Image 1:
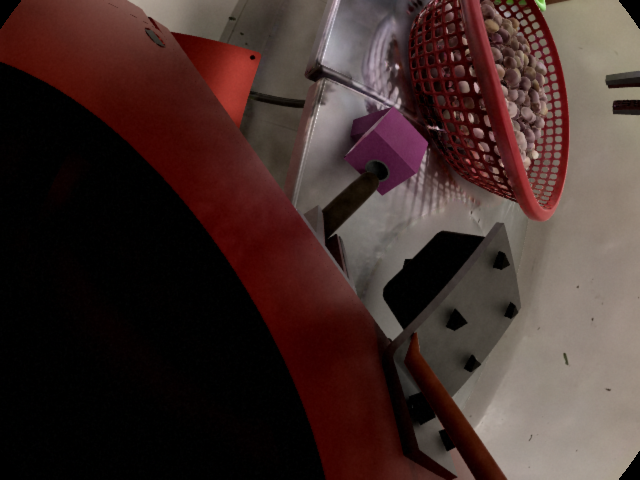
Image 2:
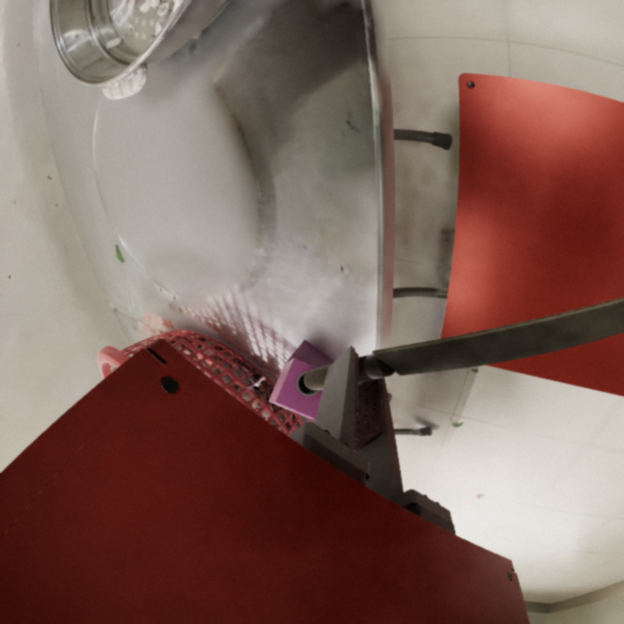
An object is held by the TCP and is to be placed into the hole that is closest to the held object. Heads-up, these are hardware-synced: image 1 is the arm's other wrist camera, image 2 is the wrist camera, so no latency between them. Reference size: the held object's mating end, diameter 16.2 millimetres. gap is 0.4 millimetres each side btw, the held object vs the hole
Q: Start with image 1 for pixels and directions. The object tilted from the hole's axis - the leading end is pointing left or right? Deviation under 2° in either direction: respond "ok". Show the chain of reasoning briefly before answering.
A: Leading end at [371, 179]
50 mm back along its center line: [331, 217]
If it were straight, that would be at [343, 223]
The difference has a component of 13.4 px left
At about 1.59 px/mm, that's 13.4 / 1.59 = 8.4 mm
Its back end leans asin(8.4 / 50) = 10° that way, so its leading end points right
=> right
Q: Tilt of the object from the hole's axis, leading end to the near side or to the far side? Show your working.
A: If it were straight, the object would be seen about 40° from end-on
It's seen about 44° from end-on
Its back end leans 44 - 40 = 4° to the far side, so its leading end points to the near side
=> near side
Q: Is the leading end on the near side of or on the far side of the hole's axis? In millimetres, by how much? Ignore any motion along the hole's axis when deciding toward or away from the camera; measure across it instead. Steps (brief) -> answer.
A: Image 1: leading end at [371, 179], hole at [377, 170]
Image 2: leading end at [312, 380], hole at [308, 383]
Let g be the gap along the axis, d the offset away from image 1's camera, and s the offset to the right in image 1
s ≈ -0.1 mm
In image 1 it looks 7.9 mm out along the axis: 0.61 g + 0.79 d = 7.9
In image 2 it looks -2.2 mm across the axis (down is positive): -0.96 d - 0.29 s = -2.2
Solving: g = 9.9 mm, d = 2.3 mm
=> far side, 2.3 mm
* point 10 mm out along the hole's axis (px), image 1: [372, 177]
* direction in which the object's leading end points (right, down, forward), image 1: [0.62, -0.62, 0.48]
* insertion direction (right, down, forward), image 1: [0.47, -0.69, 0.54]
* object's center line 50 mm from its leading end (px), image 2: [343, 373]
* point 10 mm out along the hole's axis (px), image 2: [311, 383]
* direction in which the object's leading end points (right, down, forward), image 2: [-0.40, 0.28, 0.87]
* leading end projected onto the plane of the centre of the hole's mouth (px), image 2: [309, 380]
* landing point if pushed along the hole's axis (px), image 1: [375, 172]
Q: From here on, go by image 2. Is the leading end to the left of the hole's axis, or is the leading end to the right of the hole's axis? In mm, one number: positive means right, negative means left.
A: 0.3
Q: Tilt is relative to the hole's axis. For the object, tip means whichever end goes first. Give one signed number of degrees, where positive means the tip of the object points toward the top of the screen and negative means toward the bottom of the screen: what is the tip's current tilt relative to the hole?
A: -2
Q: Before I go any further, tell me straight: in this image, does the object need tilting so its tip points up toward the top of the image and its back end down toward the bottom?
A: Yes
